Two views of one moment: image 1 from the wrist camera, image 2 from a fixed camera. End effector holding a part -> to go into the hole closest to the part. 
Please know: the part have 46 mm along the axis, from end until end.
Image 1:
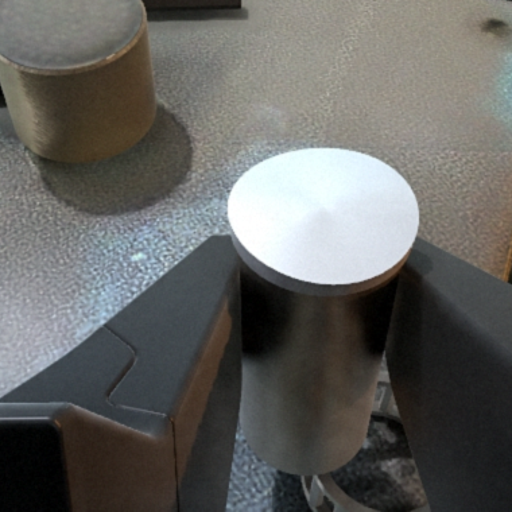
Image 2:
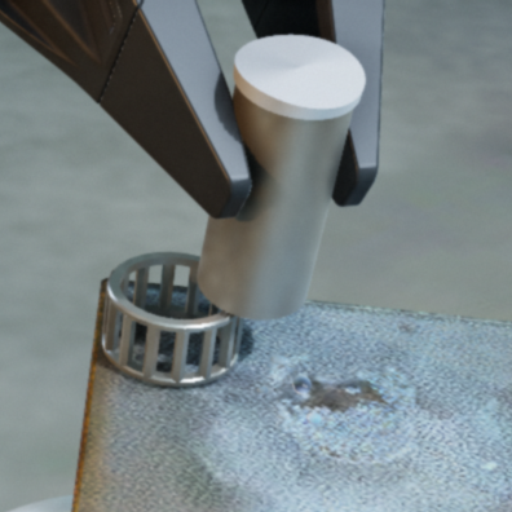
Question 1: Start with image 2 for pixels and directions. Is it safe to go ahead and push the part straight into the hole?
Not yet. Swing the part's back end 3° to the left and 6° away from the viewer, pivoting on its lower end. Shift the part 13.0 mm to the left and 1.7 mm toward the viewer. Then push it straight in.
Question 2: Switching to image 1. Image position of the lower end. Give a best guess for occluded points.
[303, 415]
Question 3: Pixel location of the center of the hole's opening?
[386, 443]
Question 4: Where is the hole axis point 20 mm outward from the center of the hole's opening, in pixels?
[409, 386]
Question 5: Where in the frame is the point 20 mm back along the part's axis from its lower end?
[310, 339]
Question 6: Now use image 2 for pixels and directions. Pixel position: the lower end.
[251, 286]
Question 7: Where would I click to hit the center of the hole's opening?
[177, 287]
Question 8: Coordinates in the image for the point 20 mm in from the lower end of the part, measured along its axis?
[271, 195]
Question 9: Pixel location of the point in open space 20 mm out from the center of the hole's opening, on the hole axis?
[188, 189]
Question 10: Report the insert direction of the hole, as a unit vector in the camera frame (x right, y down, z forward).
[-0.08, 0.82, 0.57]
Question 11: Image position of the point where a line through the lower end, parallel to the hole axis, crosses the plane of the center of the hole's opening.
[250, 292]
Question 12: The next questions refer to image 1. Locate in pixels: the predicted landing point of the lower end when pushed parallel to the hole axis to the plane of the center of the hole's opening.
[303, 418]
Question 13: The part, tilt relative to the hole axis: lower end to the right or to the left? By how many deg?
3° right
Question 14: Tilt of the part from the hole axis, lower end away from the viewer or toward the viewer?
toward
